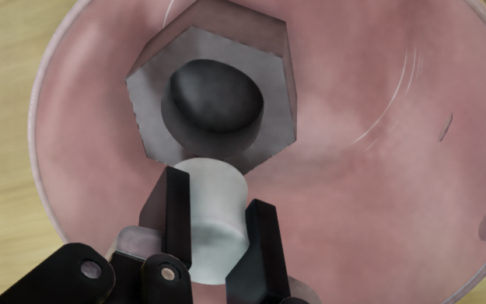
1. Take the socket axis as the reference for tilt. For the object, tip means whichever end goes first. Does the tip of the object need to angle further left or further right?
Further right
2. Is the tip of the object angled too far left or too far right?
Too far left
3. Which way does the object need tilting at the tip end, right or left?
Right
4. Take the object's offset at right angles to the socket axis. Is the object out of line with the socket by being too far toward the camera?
No
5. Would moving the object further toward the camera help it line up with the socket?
Yes
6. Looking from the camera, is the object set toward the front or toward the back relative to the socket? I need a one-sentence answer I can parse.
It is set toward the back.
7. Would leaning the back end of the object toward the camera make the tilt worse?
No
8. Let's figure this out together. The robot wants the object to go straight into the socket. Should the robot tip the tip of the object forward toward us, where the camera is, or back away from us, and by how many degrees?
Back away from us, 8 degrees.
